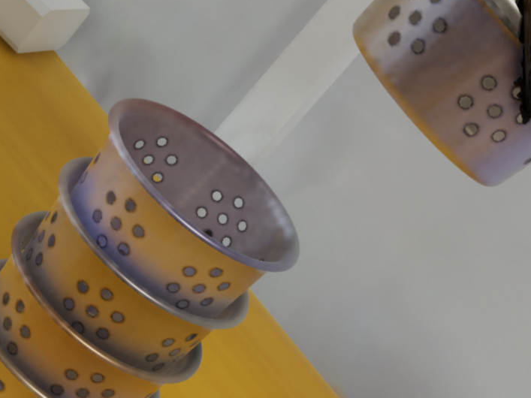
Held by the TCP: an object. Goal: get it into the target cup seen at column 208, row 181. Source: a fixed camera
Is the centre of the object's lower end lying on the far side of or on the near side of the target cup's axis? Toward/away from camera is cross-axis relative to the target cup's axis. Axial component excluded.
Near side

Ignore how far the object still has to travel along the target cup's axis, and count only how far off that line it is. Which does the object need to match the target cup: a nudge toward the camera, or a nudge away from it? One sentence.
It needs a nudge away from the camera.

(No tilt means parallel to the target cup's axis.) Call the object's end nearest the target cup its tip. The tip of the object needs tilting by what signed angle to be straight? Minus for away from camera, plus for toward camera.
-4.4°

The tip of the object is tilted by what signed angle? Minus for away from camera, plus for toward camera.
+4.4°

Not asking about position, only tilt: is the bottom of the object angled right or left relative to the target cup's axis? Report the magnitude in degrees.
Left, 6.9 degrees

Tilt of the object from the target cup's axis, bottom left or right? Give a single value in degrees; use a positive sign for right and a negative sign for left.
-6.9
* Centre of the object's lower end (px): (421, 107)
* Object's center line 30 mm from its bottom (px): (505, 35)
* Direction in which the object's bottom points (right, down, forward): [-0.72, 0.64, 0.27]
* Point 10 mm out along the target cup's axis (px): (228, 158)
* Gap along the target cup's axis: 69.3 mm
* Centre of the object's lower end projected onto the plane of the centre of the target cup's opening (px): (264, 279)
